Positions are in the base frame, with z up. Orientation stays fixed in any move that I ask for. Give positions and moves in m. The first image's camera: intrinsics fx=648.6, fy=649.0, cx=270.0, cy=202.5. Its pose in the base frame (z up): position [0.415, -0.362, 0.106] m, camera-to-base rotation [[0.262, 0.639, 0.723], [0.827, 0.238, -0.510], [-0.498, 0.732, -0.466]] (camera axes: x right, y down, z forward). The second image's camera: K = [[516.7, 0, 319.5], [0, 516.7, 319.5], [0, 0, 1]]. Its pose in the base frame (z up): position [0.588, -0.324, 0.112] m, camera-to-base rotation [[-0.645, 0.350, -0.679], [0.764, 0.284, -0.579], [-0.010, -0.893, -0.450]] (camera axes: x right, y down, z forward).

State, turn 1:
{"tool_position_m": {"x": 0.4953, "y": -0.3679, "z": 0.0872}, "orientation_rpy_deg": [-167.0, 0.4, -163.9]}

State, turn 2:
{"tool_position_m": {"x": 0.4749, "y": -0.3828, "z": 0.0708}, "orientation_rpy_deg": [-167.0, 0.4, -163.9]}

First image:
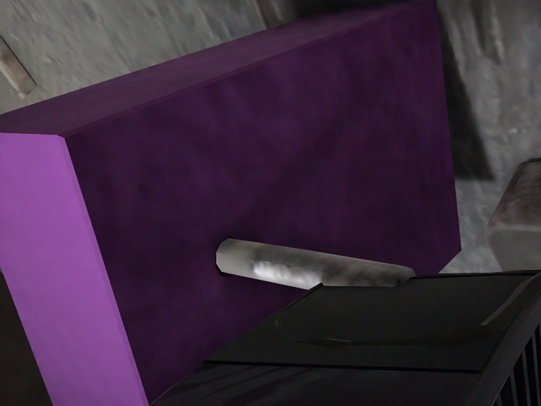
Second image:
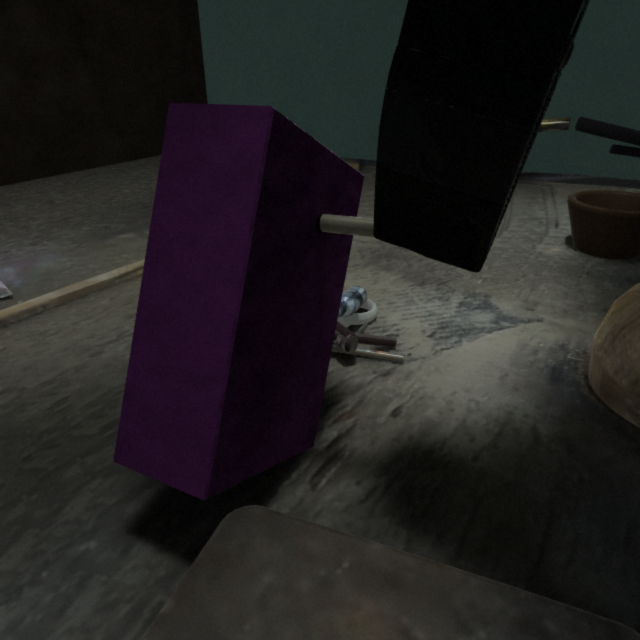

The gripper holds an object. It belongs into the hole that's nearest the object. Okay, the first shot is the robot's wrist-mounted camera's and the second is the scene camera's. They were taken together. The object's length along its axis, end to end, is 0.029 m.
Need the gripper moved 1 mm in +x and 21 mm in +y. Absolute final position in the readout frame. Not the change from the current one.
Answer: {"x": 0.4759, "y": -0.3618, "z": 0.0708}
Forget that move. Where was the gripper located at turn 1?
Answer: {"x": 0.4953, "y": -0.3679, "z": 0.0872}
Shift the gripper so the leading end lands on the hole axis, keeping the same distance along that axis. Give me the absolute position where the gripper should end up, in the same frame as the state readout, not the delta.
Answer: {"x": 0.4755, "y": -0.3827, "z": 0.0706}
